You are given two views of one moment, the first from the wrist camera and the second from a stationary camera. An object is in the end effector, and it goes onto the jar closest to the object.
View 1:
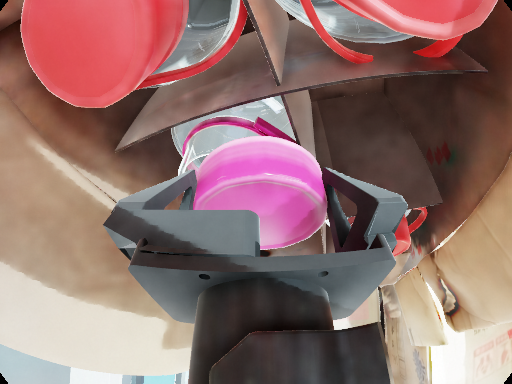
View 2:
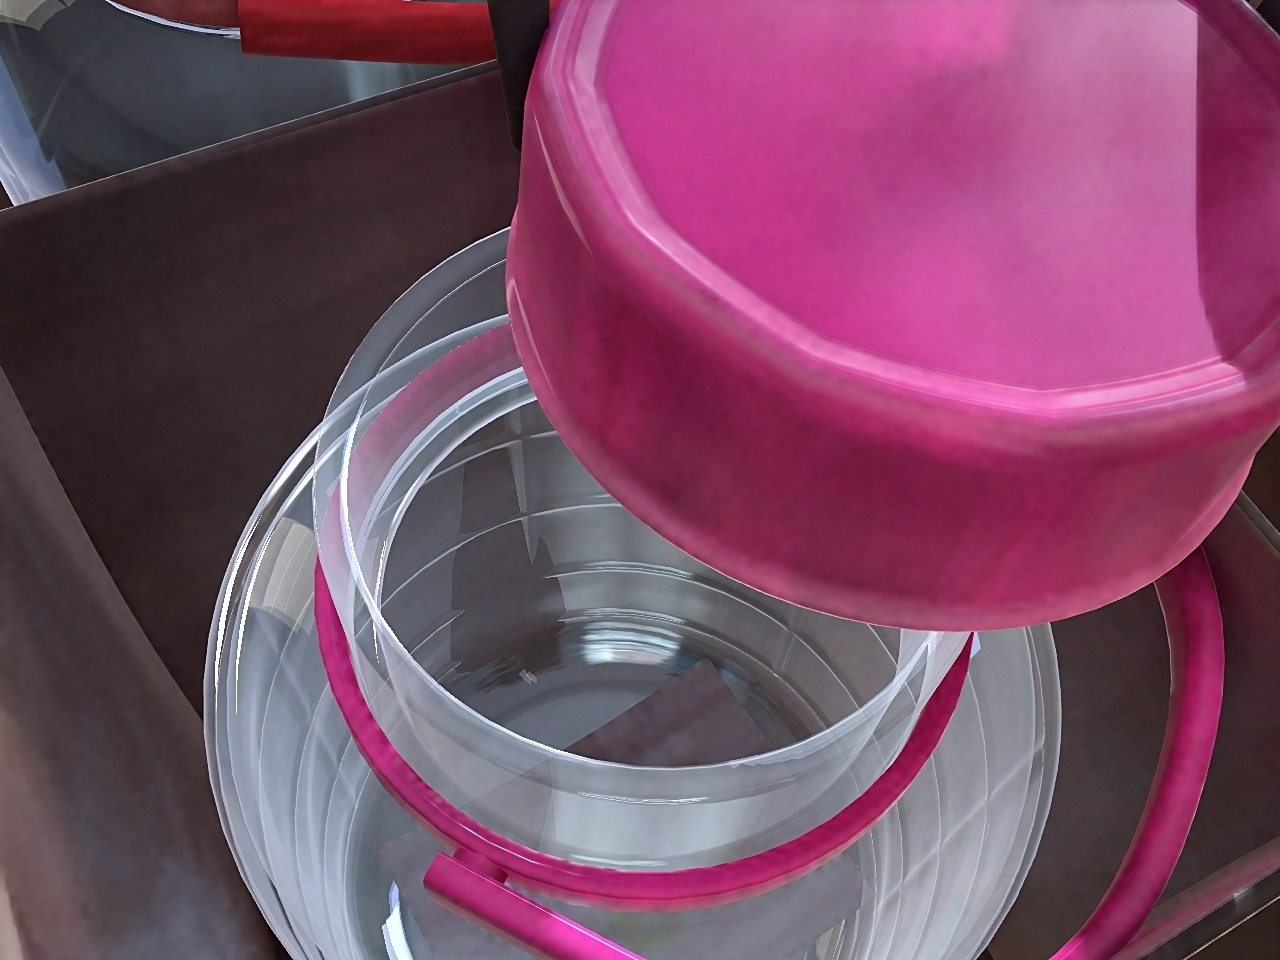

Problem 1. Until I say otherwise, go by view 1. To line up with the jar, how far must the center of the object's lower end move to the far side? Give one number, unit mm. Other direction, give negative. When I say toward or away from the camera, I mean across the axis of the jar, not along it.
23.3
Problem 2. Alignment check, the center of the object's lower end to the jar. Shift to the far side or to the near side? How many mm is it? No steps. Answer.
far side, 23.3 mm
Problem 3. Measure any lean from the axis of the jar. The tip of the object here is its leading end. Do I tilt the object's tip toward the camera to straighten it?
Yes.
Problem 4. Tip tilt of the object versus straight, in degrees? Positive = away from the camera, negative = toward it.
+5°
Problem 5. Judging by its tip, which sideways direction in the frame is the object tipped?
Left
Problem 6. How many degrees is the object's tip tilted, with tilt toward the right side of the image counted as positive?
-4°
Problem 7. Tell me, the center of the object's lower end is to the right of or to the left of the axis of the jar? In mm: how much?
right, 31.1 mm
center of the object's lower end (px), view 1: (259, 187)
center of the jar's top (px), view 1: (225, 187)
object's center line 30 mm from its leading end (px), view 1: (260, 215)
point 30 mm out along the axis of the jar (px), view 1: (220, 213)
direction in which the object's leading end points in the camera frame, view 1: [-0.01, -0.77, 0.64]
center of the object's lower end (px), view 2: (884, 298)
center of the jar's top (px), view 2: (659, 462)
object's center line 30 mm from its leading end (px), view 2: (946, 139)
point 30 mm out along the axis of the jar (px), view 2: (673, 341)
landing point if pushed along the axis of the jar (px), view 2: (869, 343)
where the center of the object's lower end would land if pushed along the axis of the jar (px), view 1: (260, 177)
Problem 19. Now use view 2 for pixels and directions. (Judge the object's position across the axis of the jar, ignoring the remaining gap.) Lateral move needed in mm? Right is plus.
-26.0 mm
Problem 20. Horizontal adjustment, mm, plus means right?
-26.0 mm
